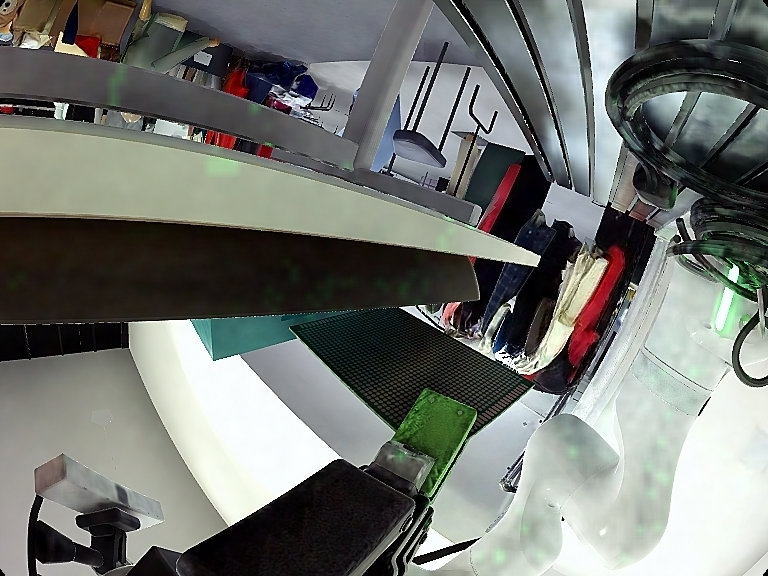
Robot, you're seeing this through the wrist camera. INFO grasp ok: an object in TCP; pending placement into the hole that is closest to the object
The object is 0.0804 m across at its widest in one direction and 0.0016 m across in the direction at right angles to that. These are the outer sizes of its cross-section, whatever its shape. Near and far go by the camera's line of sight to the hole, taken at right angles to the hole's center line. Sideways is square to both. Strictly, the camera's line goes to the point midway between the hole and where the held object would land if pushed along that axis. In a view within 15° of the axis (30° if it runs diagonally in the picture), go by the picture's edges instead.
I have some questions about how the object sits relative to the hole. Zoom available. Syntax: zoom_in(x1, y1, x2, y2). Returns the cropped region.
zoom_in(270, 140, 620, 490)
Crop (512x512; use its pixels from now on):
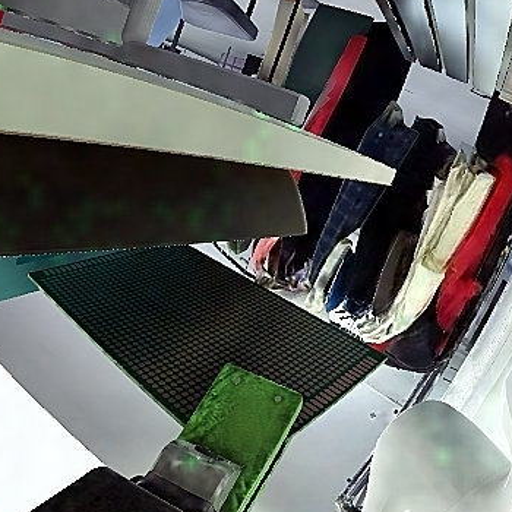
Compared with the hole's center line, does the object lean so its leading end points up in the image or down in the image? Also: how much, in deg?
down, 1 degree
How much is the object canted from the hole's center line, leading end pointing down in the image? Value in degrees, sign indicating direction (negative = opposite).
1
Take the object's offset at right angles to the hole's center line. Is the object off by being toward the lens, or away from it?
Away from the lens, 2.5 mm.
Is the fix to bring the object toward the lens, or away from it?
Toward the lens, 2.5 mm.
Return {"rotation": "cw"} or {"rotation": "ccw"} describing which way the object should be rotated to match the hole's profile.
{"rotation": "cw"}
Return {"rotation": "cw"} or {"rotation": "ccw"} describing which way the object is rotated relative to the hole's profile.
{"rotation": "ccw"}
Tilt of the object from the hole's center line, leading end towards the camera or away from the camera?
away
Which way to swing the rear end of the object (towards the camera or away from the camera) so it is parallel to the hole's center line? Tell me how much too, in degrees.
away, 10 degrees
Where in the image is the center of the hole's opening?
[94, 243]
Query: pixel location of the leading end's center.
[108, 255]
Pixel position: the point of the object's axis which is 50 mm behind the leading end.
[179, 306]
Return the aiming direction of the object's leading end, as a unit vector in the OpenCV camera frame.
[-0.63, -0.33, 0.70]
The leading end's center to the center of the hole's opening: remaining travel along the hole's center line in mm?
9.0 mm
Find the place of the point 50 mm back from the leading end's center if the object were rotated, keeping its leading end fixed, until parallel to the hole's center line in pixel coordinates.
[188, 314]
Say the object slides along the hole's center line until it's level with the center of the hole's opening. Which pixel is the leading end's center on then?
[96, 246]
